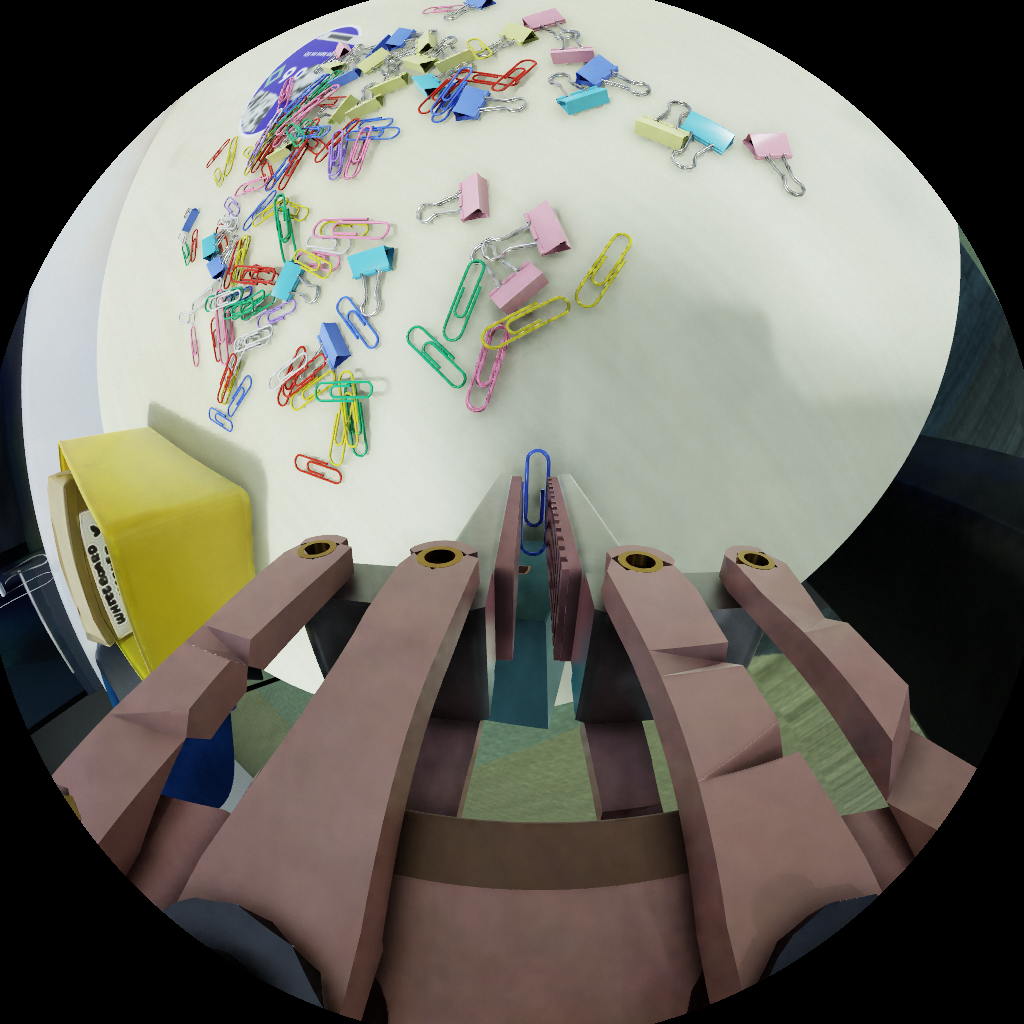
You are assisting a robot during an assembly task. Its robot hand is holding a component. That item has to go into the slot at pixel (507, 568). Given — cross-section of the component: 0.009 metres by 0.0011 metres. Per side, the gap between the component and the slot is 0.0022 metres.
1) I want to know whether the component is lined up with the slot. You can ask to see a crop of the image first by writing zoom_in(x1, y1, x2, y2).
zoom_in(460, 450, 620, 610)
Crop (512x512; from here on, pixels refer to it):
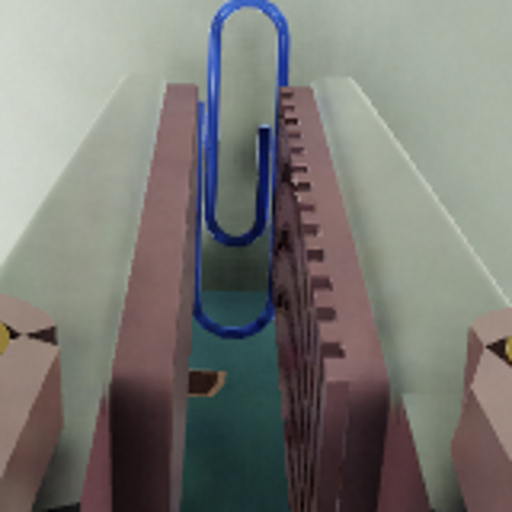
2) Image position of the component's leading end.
[232, 338]
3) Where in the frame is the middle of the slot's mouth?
[151, 380]
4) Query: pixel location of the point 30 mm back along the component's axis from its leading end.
[241, 34]
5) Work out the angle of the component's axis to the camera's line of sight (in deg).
67 degrees
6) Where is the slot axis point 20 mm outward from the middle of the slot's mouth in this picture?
[136, 187]
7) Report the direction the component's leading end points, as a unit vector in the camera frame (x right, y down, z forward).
[-0.01, 0.96, 0.28]
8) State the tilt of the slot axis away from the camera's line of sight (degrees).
66 degrees
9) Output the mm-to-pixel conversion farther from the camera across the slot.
4.1
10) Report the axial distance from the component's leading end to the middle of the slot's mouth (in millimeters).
4.1 mm
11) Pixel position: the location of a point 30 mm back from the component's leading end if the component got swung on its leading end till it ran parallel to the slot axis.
[215, 34]
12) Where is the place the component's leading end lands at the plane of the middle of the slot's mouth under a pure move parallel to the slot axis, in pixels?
[234, 376]
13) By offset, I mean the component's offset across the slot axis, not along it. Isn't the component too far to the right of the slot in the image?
Yes
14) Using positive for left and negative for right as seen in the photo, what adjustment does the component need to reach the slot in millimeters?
+8.2 mm
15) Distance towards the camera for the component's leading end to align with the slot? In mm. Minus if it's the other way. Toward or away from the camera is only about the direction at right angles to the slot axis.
-0.4
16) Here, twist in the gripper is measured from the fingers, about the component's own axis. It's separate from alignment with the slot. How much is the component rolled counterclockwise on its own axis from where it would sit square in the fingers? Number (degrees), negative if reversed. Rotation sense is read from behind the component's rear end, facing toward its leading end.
-3
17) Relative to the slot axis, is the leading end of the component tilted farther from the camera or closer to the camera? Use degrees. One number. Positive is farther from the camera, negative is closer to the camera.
+1
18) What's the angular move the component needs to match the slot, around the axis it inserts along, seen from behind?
10 degrees clockwise
